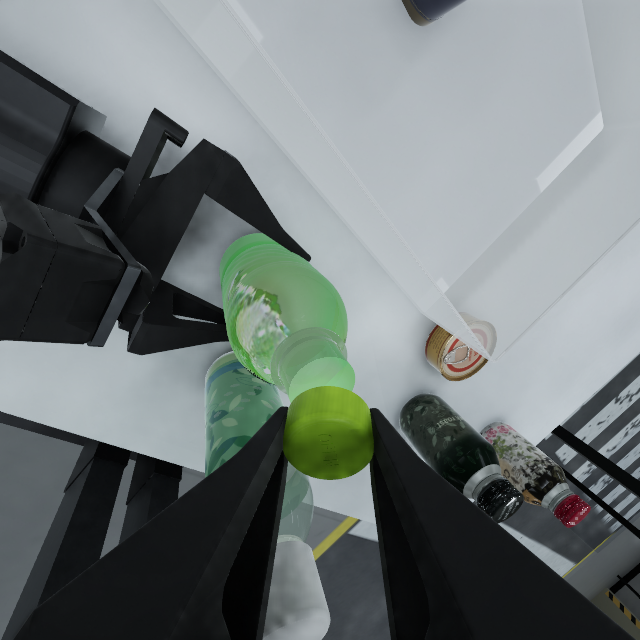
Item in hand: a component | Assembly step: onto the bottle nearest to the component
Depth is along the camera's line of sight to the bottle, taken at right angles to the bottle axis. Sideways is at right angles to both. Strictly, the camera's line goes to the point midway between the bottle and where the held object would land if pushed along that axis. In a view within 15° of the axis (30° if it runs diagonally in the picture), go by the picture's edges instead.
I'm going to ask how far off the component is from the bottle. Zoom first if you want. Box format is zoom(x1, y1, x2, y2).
zoom(250, 320, 410, 480)
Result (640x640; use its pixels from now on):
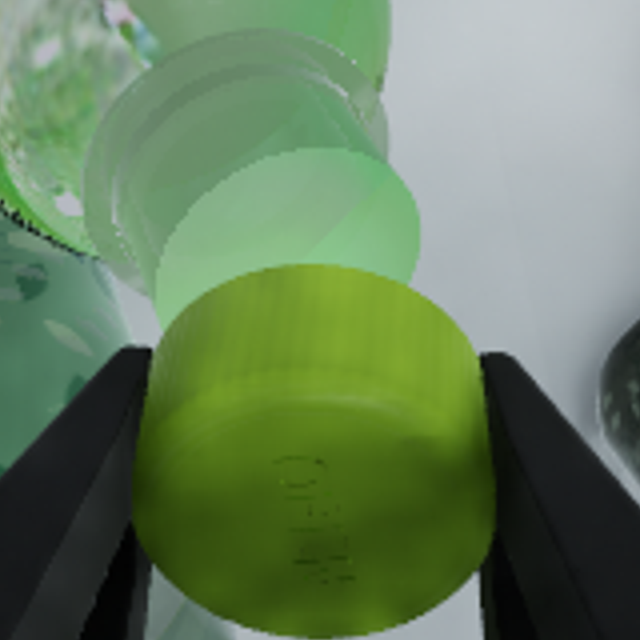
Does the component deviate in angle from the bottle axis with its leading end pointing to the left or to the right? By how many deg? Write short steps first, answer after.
Leading end at (315, 398)
10 mm back along its center line: (312, 488)
If it were straight, that would be at (358, 482)
The difference has a component of 43.7 px to the left
At about 12.27 px/mm, that's 43.7 / 12.27 = 3.6 mm
Its rear end leans asin(3.6 / 10) = 21° that way, so its leading end points to the right
=> Right, 21°
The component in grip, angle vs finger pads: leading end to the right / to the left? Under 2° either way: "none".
none
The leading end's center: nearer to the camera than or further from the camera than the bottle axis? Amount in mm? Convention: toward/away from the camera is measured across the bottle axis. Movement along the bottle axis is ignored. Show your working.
Leading end at (315, 398), bottle at (292, 269)
Gap along the axis ≈ 6.0 mm
Pushed straight on, it lands at (292, 353)
Its miss has a component of 72.7 px further from the camera
Scale that way ≈ 7.92 px/mm
Offset = 72.7 / 7.92 = 9.2 mm
=> Further, 9.2 mm
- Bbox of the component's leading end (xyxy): [148, 264, 484, 516]
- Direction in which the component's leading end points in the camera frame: [0.05, -0.44, 0.89]
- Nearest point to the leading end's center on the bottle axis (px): (316, 311)
